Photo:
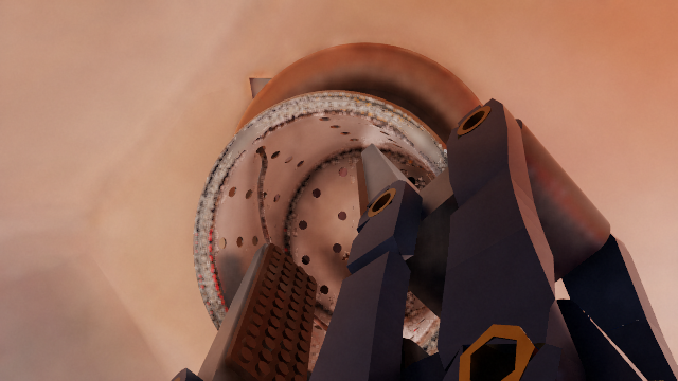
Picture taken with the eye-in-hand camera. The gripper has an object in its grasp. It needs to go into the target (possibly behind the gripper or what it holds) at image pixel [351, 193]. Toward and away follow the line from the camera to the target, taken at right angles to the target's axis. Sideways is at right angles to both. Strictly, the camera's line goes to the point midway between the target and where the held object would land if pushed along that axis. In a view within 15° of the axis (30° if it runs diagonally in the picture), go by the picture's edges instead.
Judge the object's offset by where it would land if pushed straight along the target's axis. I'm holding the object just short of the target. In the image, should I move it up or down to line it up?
up

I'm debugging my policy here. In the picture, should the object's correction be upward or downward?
Upward

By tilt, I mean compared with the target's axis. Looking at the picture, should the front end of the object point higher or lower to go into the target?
higher

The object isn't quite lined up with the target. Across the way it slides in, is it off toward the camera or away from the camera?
toward

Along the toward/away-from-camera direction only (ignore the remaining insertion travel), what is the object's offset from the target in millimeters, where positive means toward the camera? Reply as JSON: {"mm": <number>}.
{"mm": 4.5}

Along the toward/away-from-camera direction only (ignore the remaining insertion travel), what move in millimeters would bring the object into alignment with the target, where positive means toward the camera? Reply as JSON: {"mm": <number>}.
{"mm": -4.5}
